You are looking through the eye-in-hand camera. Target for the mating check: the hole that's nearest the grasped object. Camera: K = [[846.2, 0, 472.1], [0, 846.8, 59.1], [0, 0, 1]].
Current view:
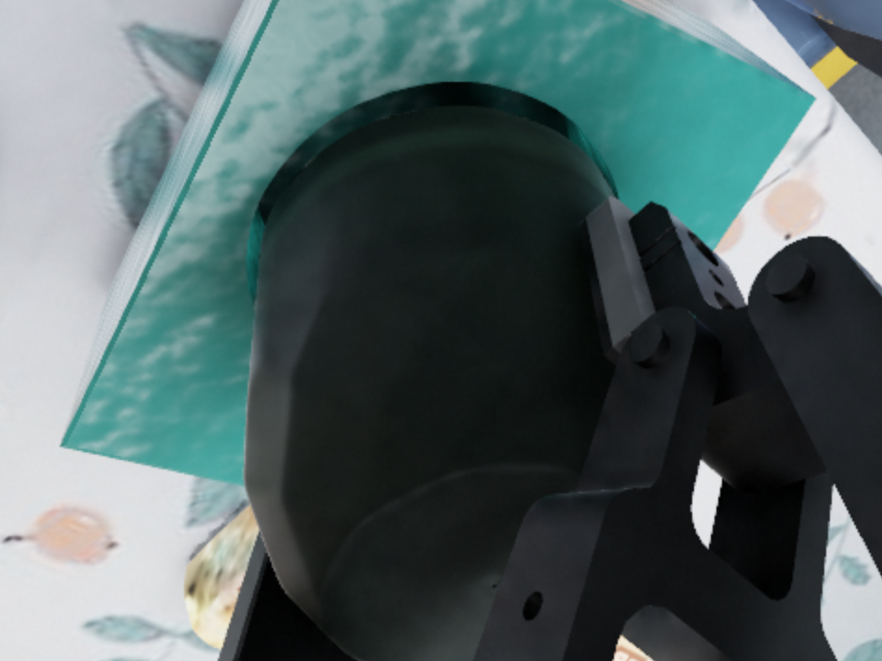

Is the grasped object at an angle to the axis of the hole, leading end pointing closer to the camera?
Yes
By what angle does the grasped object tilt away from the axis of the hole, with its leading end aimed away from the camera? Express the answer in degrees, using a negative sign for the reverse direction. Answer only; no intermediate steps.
-2
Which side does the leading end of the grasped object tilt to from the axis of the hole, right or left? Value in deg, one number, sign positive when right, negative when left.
5
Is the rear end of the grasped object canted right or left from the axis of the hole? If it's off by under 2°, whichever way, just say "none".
Left
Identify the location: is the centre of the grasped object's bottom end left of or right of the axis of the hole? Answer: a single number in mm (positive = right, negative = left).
0.3
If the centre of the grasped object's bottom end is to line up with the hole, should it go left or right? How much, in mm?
Left, 0.3 mm
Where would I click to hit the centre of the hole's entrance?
[441, 256]
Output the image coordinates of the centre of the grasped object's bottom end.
[446, 267]
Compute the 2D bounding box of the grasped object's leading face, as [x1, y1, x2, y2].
[258, 105, 623, 402]
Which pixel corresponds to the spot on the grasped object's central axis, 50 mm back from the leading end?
[477, 472]
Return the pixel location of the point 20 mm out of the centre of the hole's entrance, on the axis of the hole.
[459, 316]
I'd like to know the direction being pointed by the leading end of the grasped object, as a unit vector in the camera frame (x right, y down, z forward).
[-0.12, -0.43, 0.90]
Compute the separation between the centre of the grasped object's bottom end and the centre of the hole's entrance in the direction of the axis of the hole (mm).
4.6 mm
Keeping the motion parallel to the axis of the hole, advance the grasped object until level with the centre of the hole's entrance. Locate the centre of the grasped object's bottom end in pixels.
[442, 254]
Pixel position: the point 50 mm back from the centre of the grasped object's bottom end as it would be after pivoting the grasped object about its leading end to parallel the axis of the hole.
[501, 456]
